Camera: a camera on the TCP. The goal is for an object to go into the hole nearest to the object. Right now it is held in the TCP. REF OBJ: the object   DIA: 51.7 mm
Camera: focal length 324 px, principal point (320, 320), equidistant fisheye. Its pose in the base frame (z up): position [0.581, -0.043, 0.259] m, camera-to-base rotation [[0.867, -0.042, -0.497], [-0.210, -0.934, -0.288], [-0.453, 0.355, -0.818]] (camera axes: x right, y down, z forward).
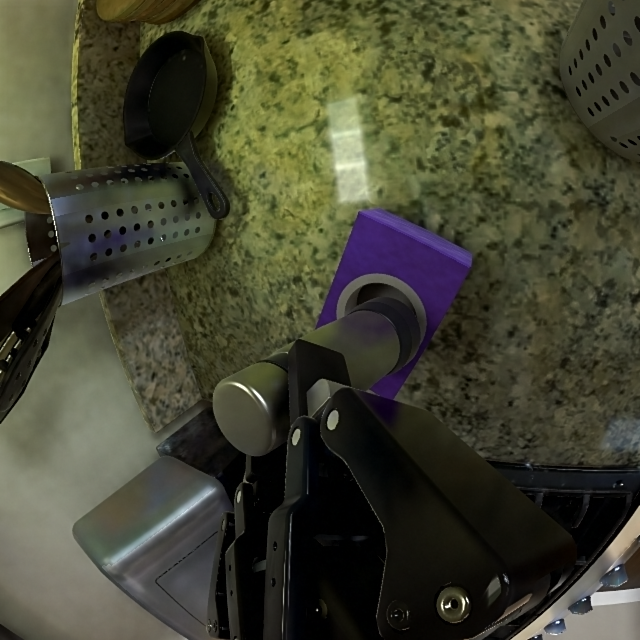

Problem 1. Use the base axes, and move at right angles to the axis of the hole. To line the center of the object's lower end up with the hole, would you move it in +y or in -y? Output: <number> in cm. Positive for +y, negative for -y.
0.7
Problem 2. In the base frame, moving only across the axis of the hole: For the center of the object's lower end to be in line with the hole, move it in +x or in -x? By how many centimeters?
-x, 0.6 cm
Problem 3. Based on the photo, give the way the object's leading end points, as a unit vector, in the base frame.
[0.05, -0.18, -0.98]
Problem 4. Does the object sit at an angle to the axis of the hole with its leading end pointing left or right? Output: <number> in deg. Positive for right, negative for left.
5.4
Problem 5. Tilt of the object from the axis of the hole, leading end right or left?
Right
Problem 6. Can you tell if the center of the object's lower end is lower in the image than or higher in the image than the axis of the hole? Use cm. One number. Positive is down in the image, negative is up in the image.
0.6
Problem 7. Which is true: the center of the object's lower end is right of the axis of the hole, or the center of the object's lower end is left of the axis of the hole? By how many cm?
Right, 0.8 cm
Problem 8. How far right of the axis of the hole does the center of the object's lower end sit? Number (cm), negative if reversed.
0.8
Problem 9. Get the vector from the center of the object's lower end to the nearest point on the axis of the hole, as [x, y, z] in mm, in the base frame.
[-6.1, 7.2, 0.0]
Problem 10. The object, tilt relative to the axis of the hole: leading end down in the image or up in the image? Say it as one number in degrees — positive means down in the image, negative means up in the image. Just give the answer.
9.4
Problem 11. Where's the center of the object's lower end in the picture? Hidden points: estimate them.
(386, 333)
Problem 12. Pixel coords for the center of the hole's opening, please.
(379, 320)
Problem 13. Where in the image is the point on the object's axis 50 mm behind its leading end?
(355, 352)
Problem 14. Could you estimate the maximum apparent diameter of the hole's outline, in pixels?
76 px
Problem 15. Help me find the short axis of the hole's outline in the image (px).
68 px
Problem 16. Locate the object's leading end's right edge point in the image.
(420, 341)
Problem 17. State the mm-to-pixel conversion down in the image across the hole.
1.3
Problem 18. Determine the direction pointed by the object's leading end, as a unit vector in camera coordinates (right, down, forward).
[0.53, -0.18, 0.83]
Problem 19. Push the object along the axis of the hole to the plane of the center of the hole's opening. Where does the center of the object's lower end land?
(389, 328)
